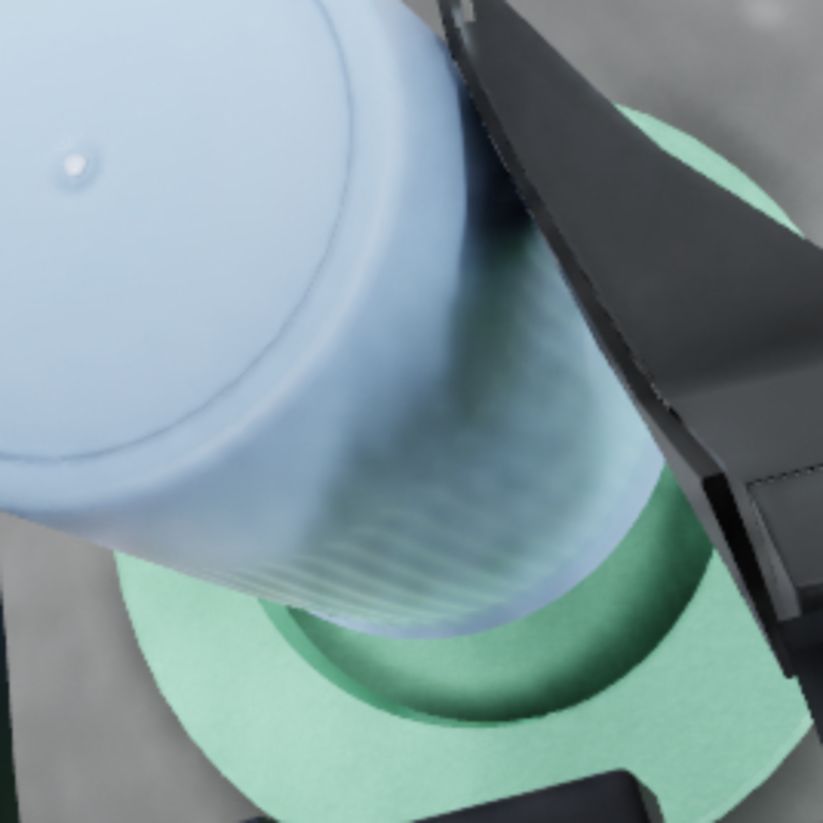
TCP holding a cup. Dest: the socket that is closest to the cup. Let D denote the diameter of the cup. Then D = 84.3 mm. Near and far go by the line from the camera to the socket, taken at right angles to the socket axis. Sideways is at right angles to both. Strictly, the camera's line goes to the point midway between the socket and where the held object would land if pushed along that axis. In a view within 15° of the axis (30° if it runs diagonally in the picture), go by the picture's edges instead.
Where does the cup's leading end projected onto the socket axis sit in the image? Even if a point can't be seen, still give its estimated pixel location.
[444, 446]

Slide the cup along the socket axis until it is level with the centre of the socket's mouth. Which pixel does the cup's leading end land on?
[435, 381]

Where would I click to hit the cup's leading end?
[418, 371]

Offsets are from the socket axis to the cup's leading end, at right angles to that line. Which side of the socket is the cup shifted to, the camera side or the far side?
The far side, 10 mm.

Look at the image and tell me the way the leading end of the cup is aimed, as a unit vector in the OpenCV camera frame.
[0.30, 0.26, 0.92]

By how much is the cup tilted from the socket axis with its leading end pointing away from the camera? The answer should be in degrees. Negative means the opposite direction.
+0.4

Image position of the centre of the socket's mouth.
[460, 453]

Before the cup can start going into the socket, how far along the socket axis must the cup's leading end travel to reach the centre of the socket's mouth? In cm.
1.1 cm
